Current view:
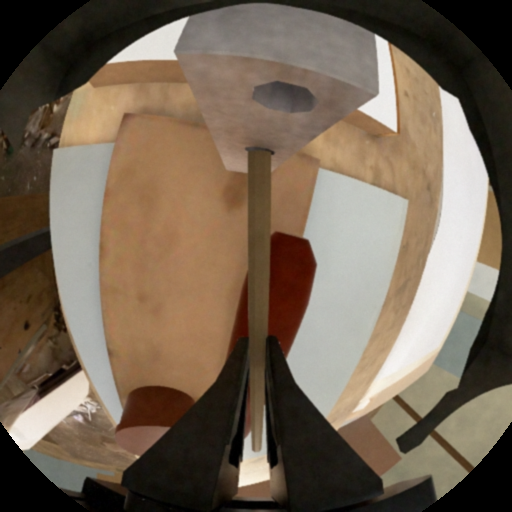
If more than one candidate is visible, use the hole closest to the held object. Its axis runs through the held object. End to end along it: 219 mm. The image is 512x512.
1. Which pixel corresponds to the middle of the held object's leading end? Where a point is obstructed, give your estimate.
[259, 152]

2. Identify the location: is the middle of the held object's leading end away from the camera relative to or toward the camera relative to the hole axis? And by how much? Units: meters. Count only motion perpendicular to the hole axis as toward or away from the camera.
0.0071 m toward

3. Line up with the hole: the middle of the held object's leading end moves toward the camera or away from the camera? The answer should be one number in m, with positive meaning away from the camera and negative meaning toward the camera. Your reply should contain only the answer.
0.0071

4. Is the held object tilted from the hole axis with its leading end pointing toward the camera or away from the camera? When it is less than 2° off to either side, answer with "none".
none

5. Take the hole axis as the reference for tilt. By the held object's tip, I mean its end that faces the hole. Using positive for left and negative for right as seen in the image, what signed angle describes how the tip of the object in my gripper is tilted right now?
9°

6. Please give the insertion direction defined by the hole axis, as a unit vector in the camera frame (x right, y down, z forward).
[0.15, -0.96, -0.25]

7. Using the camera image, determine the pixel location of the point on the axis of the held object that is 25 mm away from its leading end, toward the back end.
[258, 218]

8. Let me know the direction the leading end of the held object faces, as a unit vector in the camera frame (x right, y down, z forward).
[0.00, -0.96, -0.28]

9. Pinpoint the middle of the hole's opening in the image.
[259, 151]

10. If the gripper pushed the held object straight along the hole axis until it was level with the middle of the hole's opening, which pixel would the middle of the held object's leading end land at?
[260, 146]

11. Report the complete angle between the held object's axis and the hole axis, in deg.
9
